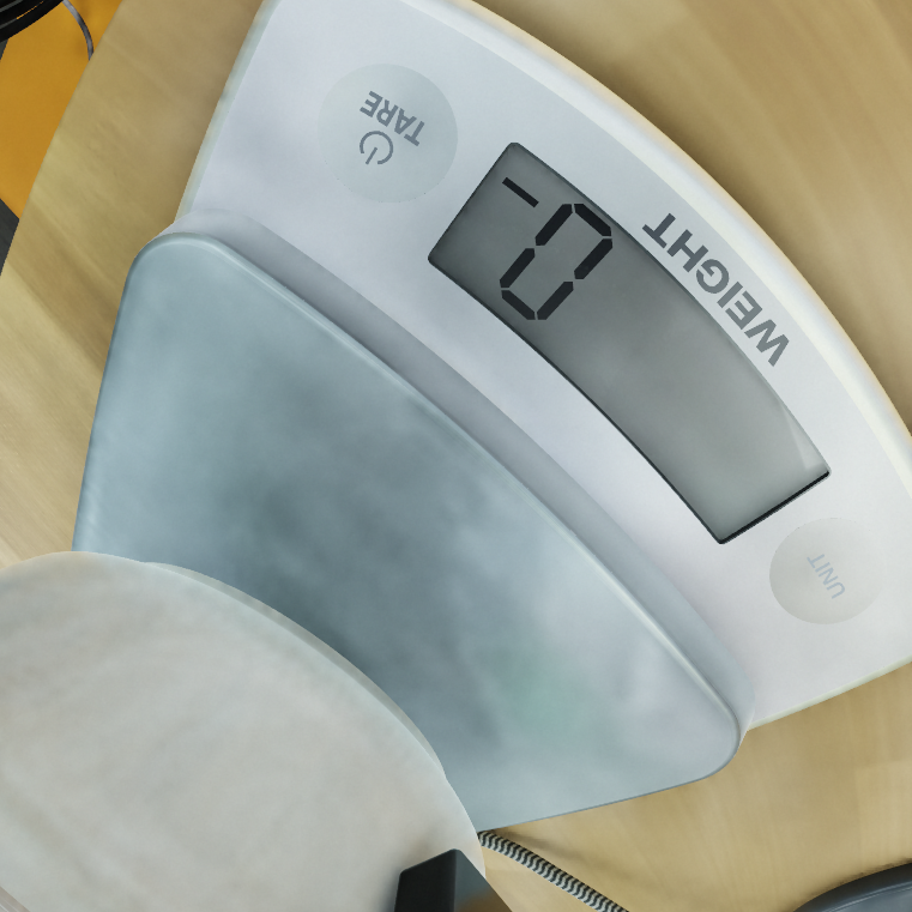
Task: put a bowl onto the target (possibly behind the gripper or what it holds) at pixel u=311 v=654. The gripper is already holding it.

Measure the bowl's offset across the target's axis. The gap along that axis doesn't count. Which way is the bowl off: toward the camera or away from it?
Toward the camera, 9 mm.
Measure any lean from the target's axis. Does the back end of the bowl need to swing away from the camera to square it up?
No
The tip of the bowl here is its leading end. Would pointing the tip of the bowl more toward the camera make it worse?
Yes
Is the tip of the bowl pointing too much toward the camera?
Yes
